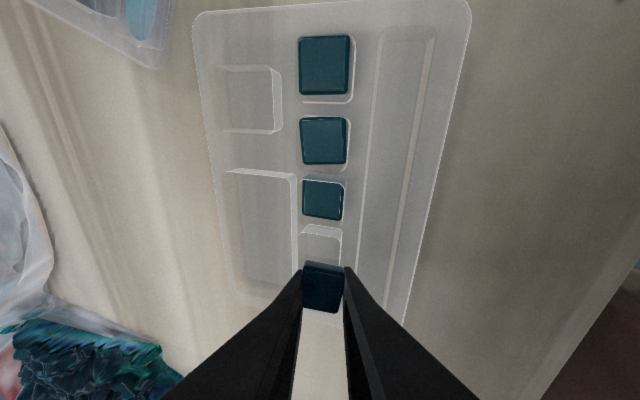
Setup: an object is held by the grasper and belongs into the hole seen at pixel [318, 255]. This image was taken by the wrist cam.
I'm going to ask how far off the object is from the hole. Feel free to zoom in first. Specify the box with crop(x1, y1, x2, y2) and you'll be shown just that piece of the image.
crop(260, 190, 400, 330)
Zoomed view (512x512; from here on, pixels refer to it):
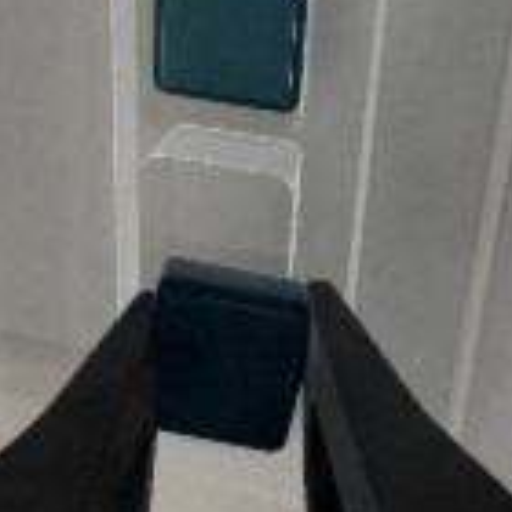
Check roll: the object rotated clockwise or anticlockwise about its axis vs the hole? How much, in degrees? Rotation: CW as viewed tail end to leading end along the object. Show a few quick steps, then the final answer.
Across its leading end, its midline runs from (149, 318) to (296, 347)
Matched to the hole, that would run from (148, 327) to (297, 338)
So it's rolled about 8° clockwise
Final answer: Clockwise, 8°
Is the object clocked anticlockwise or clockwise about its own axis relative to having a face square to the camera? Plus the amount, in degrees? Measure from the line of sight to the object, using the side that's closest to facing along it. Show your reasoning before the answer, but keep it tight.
Across its leading end, its midline runs from (149, 318) to (296, 347)
Square to the camera, that would run from (148, 331) to (297, 334)
So it's rolled about 11° clockwise
Final answer: Clockwise, 11°
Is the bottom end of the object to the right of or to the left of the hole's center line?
Right
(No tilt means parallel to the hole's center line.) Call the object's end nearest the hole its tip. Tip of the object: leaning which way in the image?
Left
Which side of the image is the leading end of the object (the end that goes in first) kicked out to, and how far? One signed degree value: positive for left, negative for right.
9°
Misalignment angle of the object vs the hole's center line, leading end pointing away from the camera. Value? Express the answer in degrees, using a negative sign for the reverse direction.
17
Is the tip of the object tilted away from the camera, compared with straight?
Yes
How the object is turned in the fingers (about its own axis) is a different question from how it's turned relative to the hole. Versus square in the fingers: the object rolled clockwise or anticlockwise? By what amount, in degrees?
Clockwise, 10°
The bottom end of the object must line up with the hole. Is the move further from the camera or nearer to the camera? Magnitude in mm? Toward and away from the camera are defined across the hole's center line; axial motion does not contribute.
Nearer, 8.1 mm
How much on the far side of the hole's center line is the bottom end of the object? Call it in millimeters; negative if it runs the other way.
8.1
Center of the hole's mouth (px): (212, 237)
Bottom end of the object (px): (222, 333)
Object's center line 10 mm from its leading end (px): (222, 372)
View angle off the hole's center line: 38°
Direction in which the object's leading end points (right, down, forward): [0.01, -0.14, 0.99]
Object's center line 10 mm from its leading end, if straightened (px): (203, 387)
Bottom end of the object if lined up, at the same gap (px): (198, 270)
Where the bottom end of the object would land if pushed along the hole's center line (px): (235, 298)
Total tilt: 19°
